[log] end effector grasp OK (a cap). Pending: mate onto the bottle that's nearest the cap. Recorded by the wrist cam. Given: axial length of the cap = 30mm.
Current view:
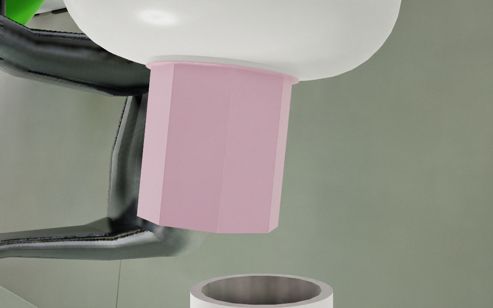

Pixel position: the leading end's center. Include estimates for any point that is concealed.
[261, 288]
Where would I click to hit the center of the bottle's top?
[209, 221]
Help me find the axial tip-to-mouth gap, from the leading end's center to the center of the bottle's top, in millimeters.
13.1 mm
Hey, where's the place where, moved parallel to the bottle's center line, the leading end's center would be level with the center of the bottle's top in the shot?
[268, 210]
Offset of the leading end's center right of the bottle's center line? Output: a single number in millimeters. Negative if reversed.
8.5
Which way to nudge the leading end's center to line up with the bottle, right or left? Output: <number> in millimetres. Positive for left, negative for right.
8.5
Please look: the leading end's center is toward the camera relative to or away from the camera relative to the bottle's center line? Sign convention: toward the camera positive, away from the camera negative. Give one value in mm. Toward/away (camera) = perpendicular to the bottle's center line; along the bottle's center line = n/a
-20.2
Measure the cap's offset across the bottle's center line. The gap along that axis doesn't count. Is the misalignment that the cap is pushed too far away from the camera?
Yes
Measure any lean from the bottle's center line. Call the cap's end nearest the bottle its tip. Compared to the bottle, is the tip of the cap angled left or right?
Left.
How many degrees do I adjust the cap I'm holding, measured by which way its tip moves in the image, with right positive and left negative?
6°
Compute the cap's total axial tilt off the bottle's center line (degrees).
6°
